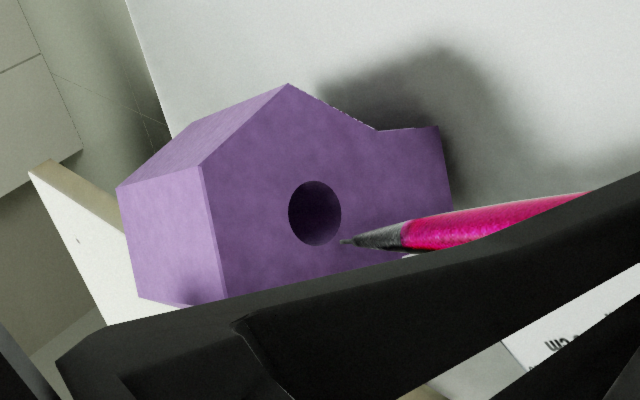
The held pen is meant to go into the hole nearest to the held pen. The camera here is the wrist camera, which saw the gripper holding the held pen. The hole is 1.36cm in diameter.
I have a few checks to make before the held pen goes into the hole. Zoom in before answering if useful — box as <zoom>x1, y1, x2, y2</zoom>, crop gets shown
<zoom>240, 100, 480, 340</zoom>
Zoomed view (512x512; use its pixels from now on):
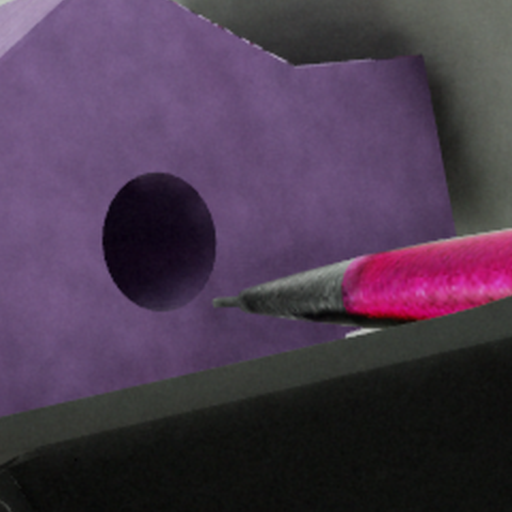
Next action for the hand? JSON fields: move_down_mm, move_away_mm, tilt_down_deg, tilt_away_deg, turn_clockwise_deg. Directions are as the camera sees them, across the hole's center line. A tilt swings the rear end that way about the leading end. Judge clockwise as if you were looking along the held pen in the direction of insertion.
{"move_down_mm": -6.3, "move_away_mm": -5.6, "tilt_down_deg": 1, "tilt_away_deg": -1, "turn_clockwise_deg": 0}
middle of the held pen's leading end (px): (215, 303)
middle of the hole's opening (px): (161, 241)
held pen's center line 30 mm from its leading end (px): (448, 286)
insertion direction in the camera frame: [-0.59, 0.07, 0.81]
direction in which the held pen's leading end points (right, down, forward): [-0.60, 0.10, 0.79]
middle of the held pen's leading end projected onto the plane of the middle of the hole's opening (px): (210, 303)
